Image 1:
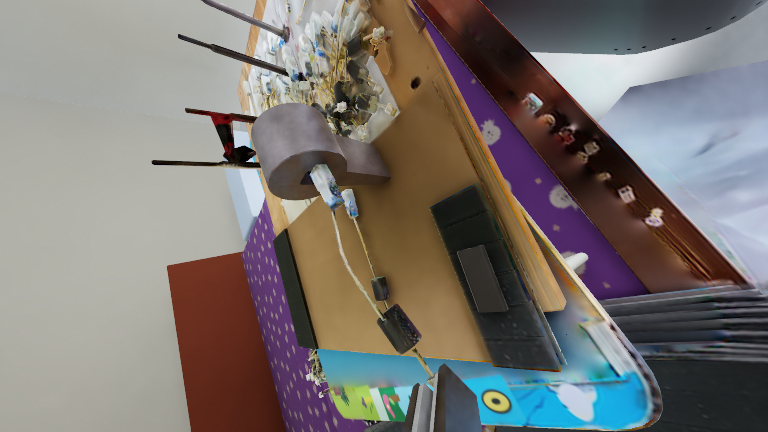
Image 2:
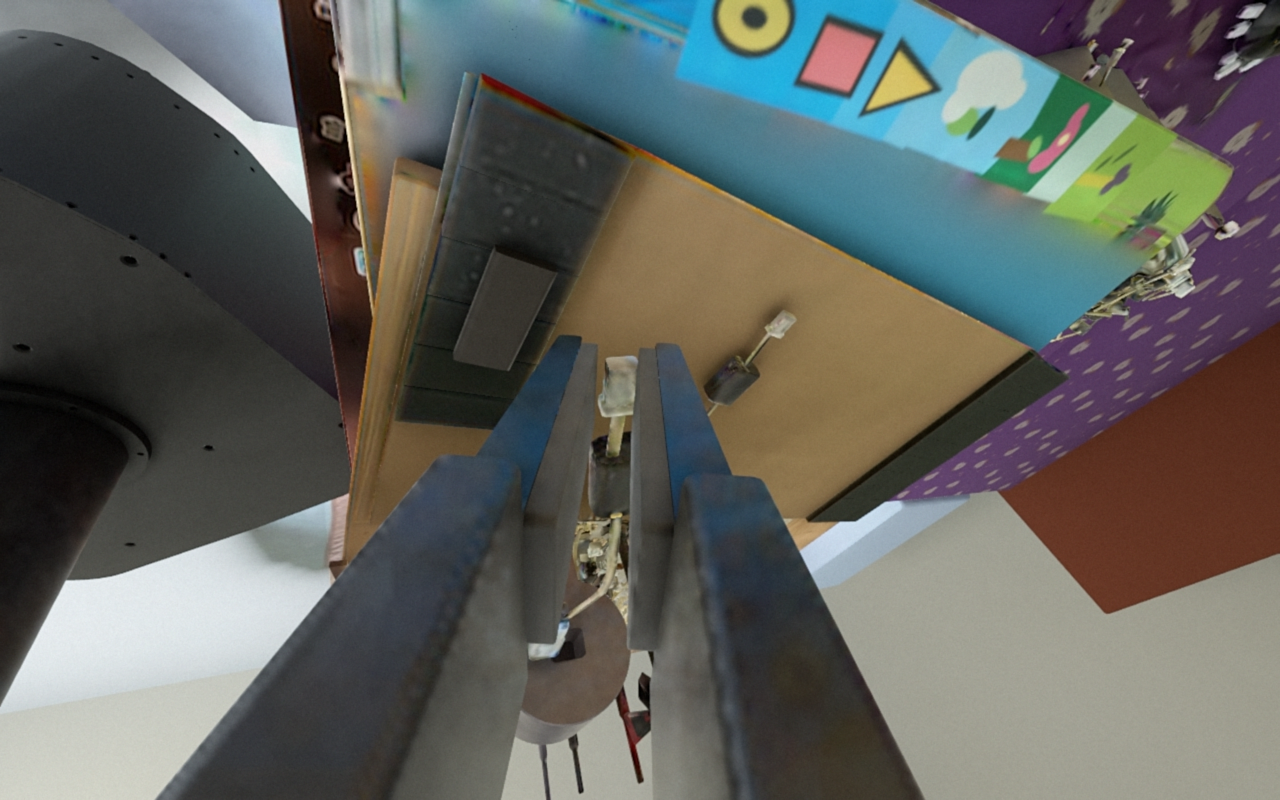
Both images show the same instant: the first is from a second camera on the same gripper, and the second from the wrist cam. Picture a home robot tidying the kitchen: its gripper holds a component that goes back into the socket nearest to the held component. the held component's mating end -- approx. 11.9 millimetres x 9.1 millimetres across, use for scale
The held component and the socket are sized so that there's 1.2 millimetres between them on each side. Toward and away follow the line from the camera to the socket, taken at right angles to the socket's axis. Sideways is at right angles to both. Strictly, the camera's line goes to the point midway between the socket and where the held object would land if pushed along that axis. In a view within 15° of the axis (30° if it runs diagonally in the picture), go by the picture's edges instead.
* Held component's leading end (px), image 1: (317, 169)
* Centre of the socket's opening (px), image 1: (310, 178)
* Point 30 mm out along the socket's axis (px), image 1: (326, 215)
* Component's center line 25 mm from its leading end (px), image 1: (335, 200)
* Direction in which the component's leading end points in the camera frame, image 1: [-0.51, -0.82, 0.26]
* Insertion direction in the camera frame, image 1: [-0.43, -0.85, 0.31]
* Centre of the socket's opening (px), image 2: (567, 644)
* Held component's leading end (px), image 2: (542, 647)
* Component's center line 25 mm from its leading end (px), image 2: (551, 618)
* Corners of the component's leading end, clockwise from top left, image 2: (526, 638), (555, 632), (558, 656), (529, 662)
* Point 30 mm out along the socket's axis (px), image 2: (584, 618)
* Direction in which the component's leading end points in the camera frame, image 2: [-0.27, 0.74, 0.61]
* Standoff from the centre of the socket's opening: 0.6 mm
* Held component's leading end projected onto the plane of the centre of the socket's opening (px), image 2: (542, 647)
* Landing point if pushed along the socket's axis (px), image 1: (317, 168)

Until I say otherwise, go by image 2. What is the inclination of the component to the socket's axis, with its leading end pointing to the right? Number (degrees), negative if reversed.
5

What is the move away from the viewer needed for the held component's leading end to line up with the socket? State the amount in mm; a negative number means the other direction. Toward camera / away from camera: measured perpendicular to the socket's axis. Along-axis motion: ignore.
6.2

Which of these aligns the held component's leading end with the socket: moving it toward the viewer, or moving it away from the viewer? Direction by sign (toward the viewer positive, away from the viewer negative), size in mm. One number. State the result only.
-6.2

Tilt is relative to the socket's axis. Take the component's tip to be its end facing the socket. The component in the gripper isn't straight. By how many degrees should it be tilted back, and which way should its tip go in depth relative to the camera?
3°, tip away from the camera

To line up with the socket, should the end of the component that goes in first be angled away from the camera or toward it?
away

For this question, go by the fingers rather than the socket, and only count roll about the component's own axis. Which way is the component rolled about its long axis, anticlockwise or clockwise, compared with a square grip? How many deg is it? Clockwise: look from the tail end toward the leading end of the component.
18° anticlockwise
